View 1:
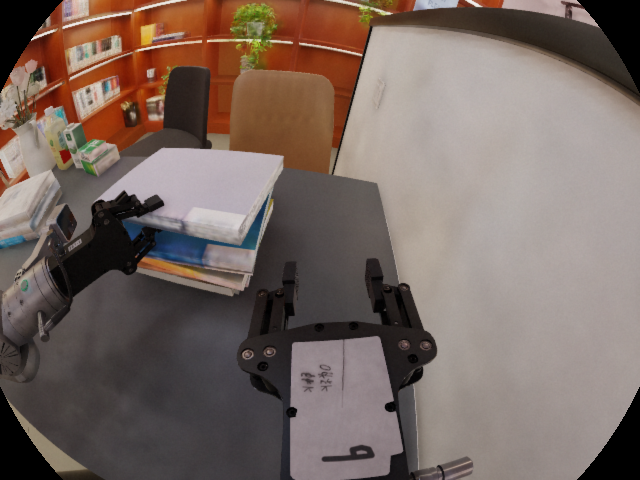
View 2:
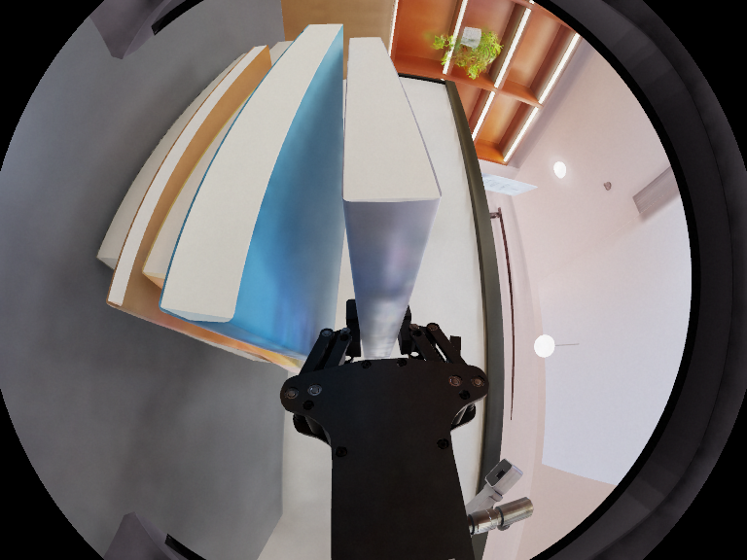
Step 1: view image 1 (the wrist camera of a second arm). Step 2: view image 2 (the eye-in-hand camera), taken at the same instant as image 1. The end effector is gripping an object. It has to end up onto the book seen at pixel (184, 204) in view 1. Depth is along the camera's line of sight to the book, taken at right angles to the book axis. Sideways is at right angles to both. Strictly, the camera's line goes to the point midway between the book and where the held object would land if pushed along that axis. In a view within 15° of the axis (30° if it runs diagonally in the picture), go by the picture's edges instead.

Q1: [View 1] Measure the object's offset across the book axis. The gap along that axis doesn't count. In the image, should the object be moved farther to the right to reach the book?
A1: No

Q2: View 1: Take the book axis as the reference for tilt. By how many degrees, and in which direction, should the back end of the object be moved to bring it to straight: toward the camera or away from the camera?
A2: 7°, toward the camera

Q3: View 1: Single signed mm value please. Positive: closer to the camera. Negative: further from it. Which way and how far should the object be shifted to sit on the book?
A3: 8.5

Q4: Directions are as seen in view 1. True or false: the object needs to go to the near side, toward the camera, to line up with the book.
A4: True

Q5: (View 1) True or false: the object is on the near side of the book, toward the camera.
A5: False

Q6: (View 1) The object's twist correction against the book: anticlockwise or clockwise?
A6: The twist correction is anticlockwise.

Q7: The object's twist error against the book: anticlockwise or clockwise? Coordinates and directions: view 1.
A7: The twist error is clockwise.
